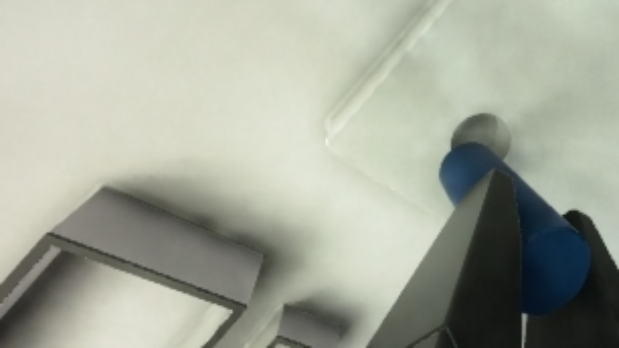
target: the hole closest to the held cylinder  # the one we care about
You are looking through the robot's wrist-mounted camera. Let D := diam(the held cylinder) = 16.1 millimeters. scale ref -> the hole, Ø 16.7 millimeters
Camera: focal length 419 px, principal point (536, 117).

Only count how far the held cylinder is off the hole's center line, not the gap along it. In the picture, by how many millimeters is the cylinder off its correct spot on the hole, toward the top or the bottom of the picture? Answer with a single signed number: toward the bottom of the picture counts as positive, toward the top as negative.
+6.1 mm
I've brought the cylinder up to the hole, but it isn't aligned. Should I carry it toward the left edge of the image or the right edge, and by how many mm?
The right edge, 4.6 mm
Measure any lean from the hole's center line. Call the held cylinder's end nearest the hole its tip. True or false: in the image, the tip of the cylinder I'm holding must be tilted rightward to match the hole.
True
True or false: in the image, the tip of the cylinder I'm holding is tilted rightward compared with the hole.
False
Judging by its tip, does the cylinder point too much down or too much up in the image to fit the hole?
down
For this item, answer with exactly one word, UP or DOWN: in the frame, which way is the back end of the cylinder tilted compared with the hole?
UP
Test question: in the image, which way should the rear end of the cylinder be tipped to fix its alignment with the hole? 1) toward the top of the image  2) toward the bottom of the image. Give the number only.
2
